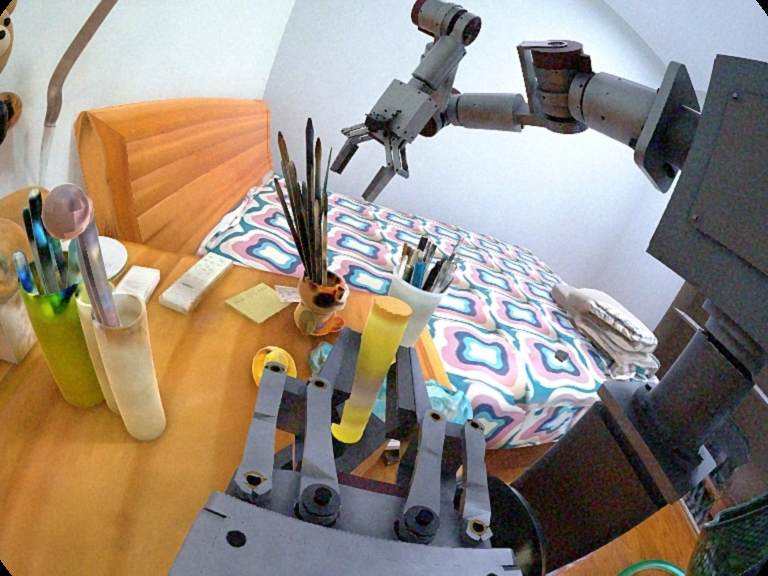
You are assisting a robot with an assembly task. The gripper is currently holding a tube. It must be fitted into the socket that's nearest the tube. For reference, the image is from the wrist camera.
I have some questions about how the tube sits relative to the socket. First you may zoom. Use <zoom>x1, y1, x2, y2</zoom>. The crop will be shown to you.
<zoom>270, 310, 440, 480</zoom>
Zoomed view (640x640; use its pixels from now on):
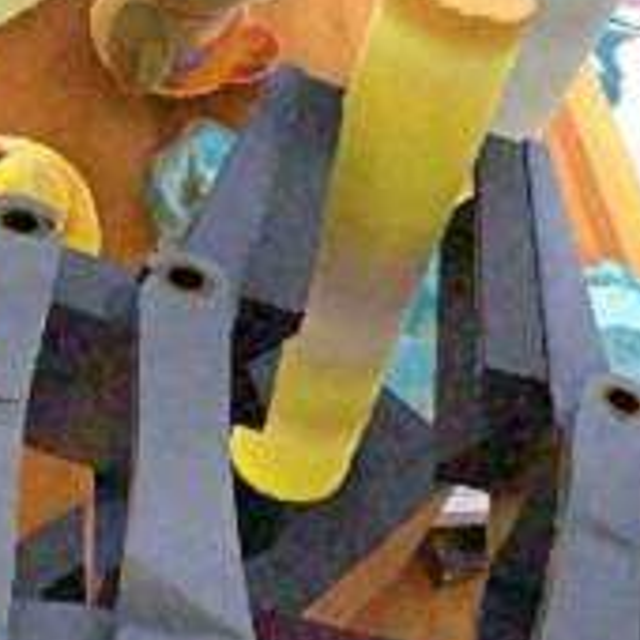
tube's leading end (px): (287, 458)
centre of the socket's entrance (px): (230, 509)
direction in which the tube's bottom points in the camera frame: [-0.31, 0.89, 0.34]
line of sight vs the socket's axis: 33°
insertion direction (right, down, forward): [-0.32, 0.83, 0.46]
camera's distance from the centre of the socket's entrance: 24.8 cm
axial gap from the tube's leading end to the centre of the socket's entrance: 17.8 mm
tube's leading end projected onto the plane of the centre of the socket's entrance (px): (265, 505)
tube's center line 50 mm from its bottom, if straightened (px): (364, 290)

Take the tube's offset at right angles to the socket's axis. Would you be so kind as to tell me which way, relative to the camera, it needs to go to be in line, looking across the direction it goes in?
Toward the camera

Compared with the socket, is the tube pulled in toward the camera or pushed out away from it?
Pushed out

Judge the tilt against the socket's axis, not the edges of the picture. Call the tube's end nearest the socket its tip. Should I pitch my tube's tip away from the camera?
Yes.

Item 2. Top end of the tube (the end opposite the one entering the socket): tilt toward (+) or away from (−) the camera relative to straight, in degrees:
-7°

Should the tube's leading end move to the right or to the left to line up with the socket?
left
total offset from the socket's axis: 7.5 mm
